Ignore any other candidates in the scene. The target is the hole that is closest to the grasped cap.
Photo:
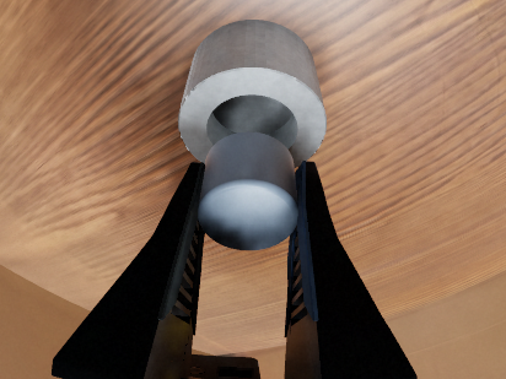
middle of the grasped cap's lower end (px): (249, 169)
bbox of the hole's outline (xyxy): [206, 94, 297, 161]
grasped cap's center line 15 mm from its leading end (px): (248, 197)
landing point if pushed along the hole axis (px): (250, 130)
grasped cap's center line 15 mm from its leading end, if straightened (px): (248, 202)
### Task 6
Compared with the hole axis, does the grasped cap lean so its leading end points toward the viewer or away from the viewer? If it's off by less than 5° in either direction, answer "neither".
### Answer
away
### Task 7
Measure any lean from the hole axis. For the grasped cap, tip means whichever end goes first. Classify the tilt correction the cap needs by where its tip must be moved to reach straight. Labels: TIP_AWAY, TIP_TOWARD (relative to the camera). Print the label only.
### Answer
TIP_TOWARD
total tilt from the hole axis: 11°
